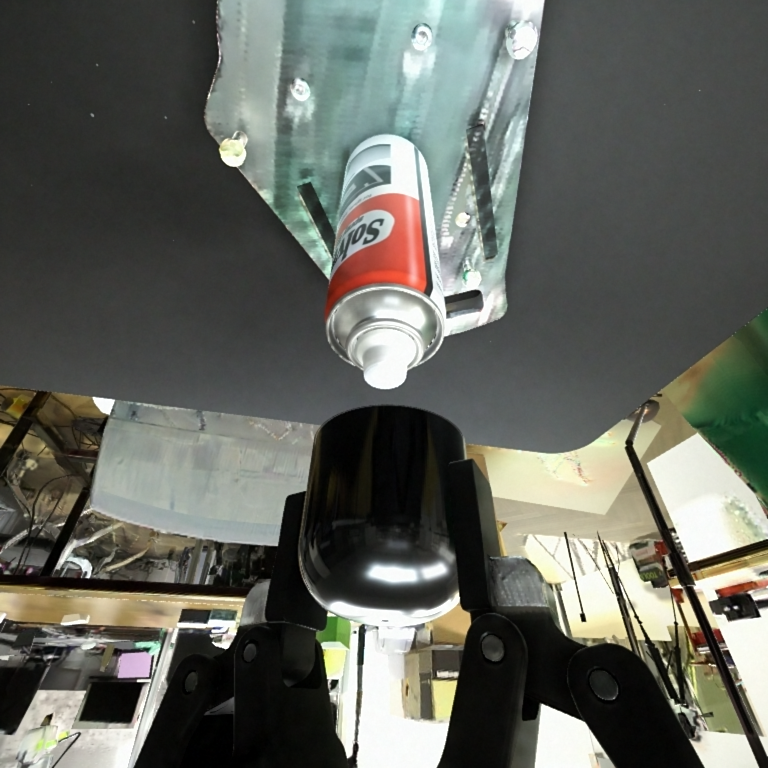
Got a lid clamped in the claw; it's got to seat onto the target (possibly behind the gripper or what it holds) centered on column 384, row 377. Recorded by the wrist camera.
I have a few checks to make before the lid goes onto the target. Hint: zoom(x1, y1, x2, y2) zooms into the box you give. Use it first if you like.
zoom(190, 240, 580, 630)
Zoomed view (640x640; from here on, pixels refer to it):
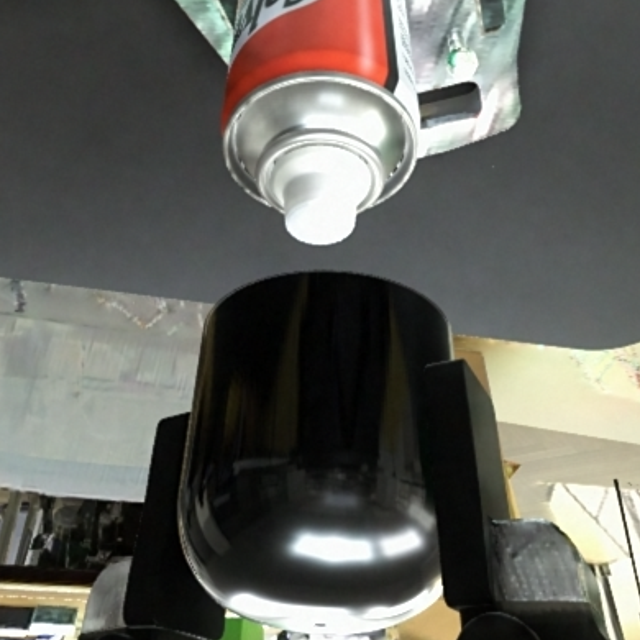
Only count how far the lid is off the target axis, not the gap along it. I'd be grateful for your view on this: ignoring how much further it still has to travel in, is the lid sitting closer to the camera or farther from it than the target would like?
farther
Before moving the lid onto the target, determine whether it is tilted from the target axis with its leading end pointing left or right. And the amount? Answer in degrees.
right, 1°
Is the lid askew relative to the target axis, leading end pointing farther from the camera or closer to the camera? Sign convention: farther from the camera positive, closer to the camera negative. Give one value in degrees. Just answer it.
1
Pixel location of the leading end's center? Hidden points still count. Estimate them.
(327, 341)
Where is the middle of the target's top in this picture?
(319, 225)
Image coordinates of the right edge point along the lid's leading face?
(450, 344)
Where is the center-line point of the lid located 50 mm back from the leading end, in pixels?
(321, 606)
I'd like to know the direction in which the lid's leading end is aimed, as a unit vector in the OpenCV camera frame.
[0.03, -0.77, 0.63]
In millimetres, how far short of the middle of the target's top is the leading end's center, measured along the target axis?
28 mm
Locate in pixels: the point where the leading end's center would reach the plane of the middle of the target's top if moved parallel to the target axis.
(327, 237)
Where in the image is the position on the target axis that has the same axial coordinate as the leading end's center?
(318, 331)
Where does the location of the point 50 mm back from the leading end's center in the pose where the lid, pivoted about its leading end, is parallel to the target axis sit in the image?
(326, 608)
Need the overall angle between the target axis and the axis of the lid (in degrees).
2°
